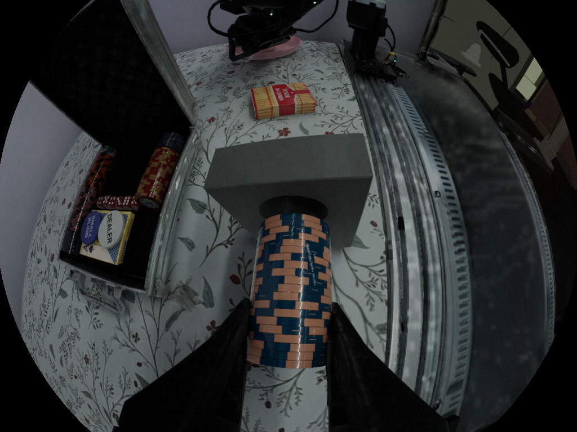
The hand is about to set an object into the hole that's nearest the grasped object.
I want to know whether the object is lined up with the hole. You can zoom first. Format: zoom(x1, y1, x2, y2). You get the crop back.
zoom(120, 120, 400, 400)
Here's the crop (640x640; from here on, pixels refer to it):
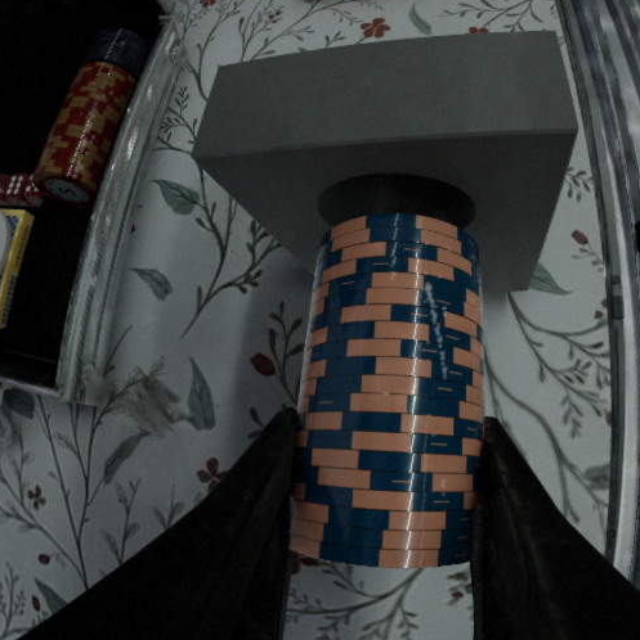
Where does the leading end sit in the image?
[399, 257]
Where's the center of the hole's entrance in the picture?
[396, 213]
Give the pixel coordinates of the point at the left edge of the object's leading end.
[319, 253]
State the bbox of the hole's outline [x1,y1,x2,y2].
[317, 173, 475, 242]
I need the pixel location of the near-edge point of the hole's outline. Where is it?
[397, 173]
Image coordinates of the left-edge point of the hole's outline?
[317, 210]
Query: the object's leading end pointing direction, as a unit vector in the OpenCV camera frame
[0.06, -0.84, 0.54]
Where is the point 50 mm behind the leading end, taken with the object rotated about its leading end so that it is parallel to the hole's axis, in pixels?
[389, 466]
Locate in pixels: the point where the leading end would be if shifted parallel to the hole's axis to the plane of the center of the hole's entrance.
[401, 211]
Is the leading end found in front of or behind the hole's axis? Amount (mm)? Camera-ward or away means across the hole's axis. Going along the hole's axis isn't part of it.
In front, 0.9 mm
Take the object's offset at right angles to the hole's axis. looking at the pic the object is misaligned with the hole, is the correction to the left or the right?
to the left
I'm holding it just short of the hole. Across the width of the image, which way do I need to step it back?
To the left.
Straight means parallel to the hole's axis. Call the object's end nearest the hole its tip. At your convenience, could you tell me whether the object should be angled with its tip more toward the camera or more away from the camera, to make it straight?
Toward
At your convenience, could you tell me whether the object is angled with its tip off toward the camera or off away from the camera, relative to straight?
Away
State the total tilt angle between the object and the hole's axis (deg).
8.6°
